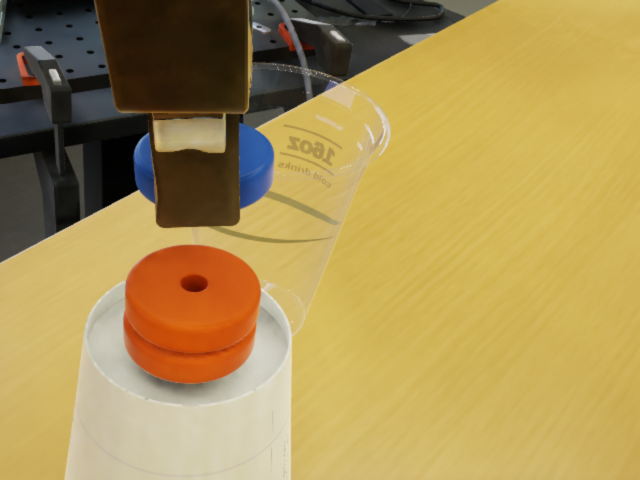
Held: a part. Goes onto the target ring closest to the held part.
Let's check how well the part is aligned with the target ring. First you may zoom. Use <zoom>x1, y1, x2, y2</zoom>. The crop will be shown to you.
<zoom>0, 130, 320, 450</zoom>
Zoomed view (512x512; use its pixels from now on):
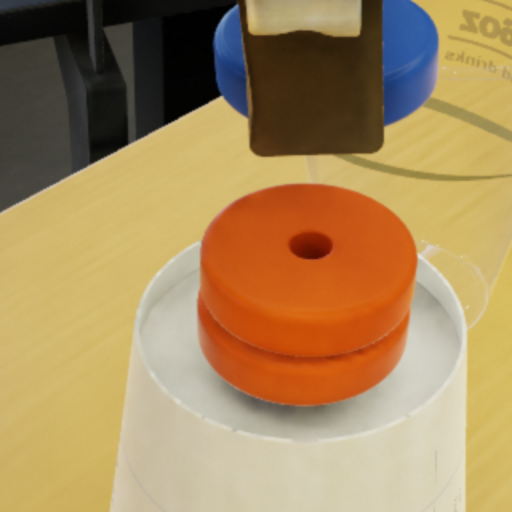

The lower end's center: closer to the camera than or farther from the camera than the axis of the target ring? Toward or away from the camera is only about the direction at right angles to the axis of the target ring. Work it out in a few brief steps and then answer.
Lower end at (328, 79), target ring at (310, 243)
Gap along the axis ≈ 25.1 mm
Pushed straight on, it lands at (320, 196)
Its miss has a component of 48.2 px farther from the camera
Scale that way ≈ 3.51 px/mm
Offset = 48.2 / 3.51 = 13.7 mm
Answer: Farther

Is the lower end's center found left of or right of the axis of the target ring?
Right

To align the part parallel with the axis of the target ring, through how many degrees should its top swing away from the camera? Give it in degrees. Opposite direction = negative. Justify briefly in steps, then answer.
If it were straight, the part would be seen about 57° from end-on
It's seen about 59° from end-on
Its top leans 59 - 57 = 2° farther from the camera, so its lower end points closer to the camera
Answer: -2

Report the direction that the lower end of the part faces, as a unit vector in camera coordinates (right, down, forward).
[-0.05, 0.82, 0.58]
